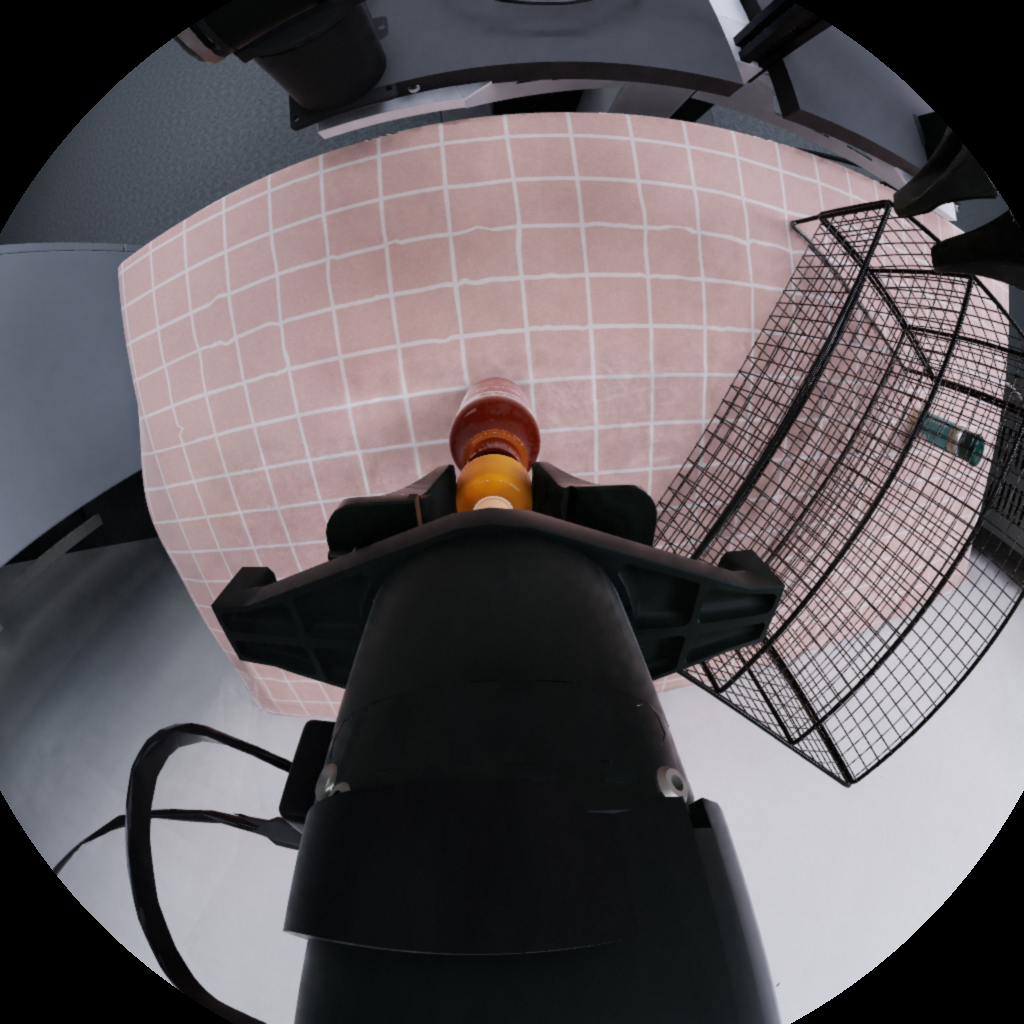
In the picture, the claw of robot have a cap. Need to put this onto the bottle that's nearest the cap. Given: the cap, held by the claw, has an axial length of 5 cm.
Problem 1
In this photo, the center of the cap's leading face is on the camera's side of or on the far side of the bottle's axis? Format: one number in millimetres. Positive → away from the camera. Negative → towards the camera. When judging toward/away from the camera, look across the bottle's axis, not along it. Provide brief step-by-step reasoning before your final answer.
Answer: Leading end at [494, 489], bottle at [493, 475]
Gap along the axis ≈ 4.5 mm
Pushed straight on, it lands at [494, 485]
Its miss has a component of 9.7 px away from the camera
Scale that way ≈ 2.16 px/mm
Offset = 9.7 / 2.16 = 4.5 mm
Answer: 4.5
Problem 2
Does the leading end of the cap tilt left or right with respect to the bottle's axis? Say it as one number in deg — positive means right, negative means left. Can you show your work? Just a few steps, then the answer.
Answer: Leading end at [494, 489]
10 mm back along its center line: [494, 499]
If it were straight, that would be at [493, 498]
The difference has a component of 0.5 px right
At about 2.49 px/mm, that's 0.5 / 2.49 = 0.2 mm
Its rear end leans asin(0.2 / 10) = 1° that way, so its leading end points left
Answer: -1
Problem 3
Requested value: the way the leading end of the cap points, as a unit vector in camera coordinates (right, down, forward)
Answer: [-0.05, -0.49, 0.87]
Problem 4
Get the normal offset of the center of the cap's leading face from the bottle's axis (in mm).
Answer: 4.5
